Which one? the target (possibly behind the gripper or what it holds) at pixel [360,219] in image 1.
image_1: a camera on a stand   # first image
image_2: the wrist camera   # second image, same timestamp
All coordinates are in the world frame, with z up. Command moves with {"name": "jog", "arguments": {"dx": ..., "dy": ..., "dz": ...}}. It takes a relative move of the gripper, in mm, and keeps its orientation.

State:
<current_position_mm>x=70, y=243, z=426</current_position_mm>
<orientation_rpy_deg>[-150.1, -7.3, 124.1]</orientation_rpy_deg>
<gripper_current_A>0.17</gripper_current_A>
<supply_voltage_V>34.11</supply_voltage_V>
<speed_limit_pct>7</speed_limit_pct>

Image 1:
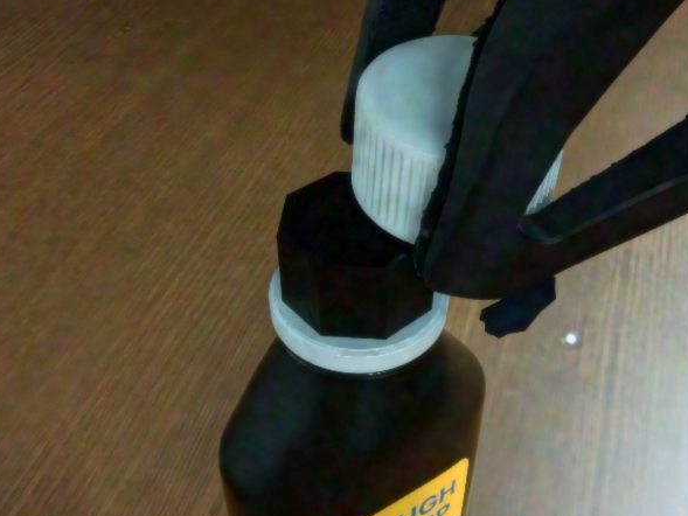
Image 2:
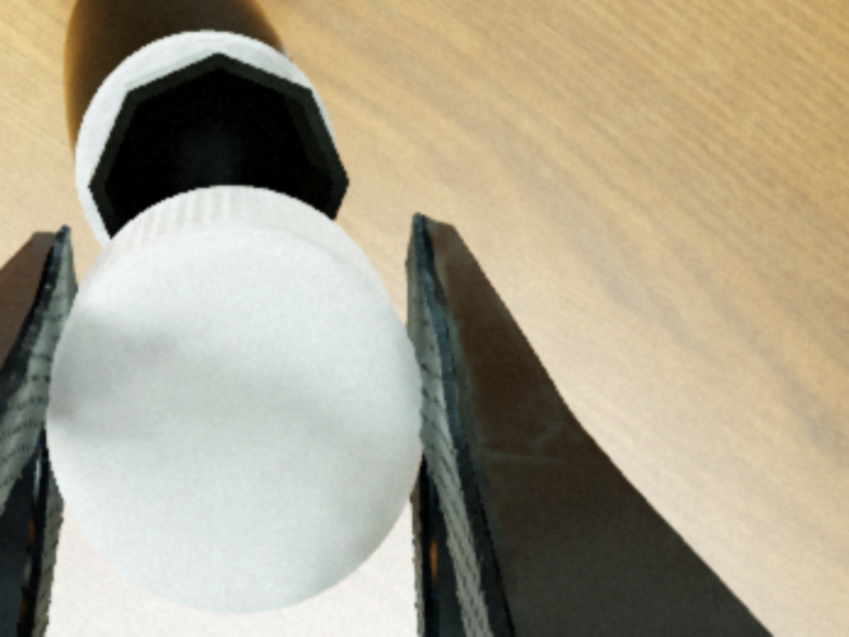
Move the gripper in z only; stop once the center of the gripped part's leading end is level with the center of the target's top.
{"name": "jog", "arguments": {"dx": 0, "dy": 0, "dz": -4}}
